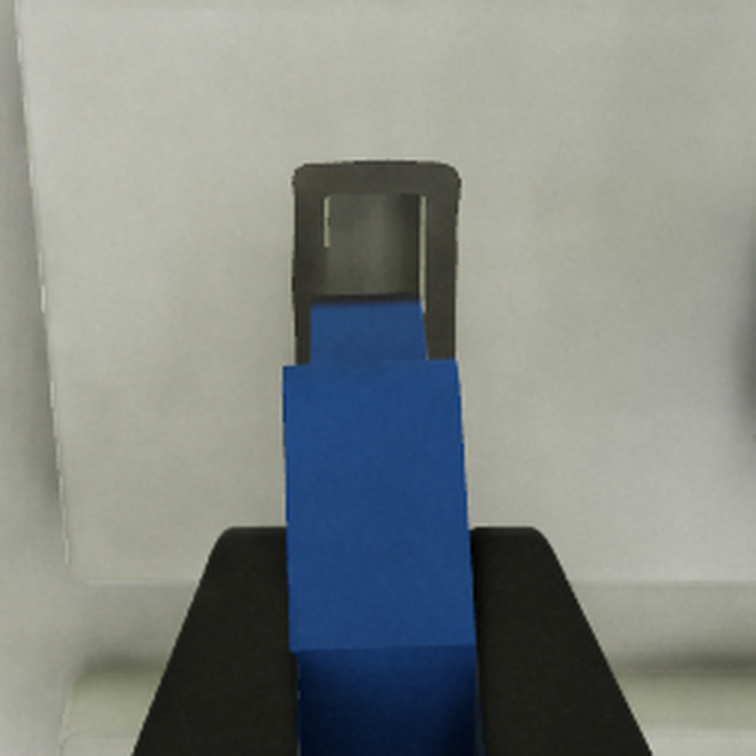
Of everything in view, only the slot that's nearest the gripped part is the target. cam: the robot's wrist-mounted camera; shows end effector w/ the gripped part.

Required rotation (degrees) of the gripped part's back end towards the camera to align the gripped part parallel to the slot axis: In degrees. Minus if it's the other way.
+3
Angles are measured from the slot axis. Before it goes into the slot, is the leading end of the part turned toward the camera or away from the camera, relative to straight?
toward
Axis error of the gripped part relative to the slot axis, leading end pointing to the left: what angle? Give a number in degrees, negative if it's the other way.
+1
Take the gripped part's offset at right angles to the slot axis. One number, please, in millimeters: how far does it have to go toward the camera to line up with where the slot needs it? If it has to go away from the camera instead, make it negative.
-5 mm
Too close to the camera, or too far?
Too close.
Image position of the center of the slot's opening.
(375, 312)
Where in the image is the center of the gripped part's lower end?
(369, 422)
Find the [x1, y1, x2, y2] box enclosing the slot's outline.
[324, 193, 427, 423]
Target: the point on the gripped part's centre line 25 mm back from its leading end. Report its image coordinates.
(384, 705)
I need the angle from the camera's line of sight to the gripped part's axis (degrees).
35 degrees
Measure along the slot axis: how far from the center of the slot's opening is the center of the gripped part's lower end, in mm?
24 mm
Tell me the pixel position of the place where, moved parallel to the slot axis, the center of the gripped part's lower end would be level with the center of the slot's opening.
(368, 254)
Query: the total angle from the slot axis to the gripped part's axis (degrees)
4 degrees
